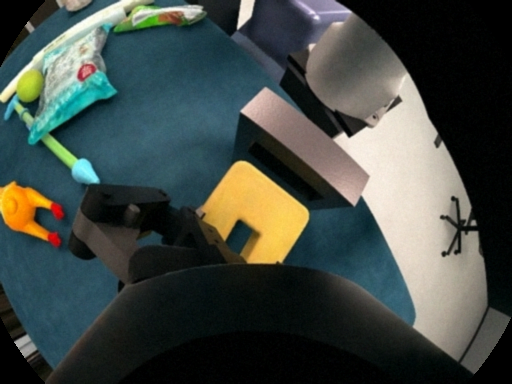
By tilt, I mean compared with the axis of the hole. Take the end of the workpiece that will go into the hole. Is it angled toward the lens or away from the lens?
Toward the lens
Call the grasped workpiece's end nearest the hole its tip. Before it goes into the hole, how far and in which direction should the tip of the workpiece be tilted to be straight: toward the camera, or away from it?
2° away from the camera
